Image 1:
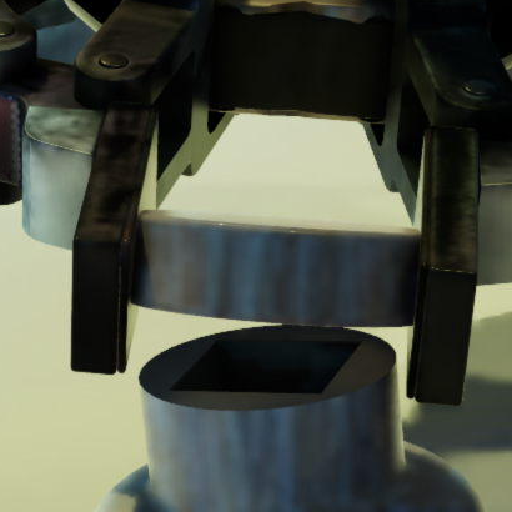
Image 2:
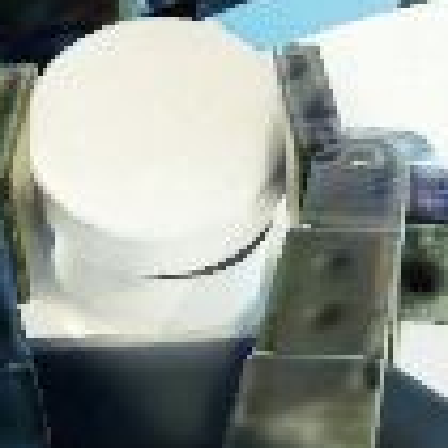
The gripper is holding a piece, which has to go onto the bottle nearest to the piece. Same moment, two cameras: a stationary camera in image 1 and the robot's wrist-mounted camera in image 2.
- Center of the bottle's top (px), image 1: [266, 365]
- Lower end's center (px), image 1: [274, 312]
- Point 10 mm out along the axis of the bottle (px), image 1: [260, 294]
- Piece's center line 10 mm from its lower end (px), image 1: [279, 237]
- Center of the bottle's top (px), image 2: [166, 196]
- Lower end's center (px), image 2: [160, 162]
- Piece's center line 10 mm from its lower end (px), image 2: [155, 127]
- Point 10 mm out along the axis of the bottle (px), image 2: [172, 152]
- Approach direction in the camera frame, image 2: [-0.08, 0.82, 0.56]
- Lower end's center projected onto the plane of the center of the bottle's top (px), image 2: [156, 195]
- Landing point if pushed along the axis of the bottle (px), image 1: [279, 365]

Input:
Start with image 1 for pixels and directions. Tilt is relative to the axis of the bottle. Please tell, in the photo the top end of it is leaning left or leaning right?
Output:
right

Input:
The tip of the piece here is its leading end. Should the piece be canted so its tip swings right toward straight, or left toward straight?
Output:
Right

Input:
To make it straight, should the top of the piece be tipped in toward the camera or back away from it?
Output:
It should be tipped 13 degrees in toward the camera.

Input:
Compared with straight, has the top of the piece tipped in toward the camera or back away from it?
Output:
It has tipped 13 degrees back away from the camera.

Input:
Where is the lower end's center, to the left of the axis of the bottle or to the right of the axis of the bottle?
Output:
Right
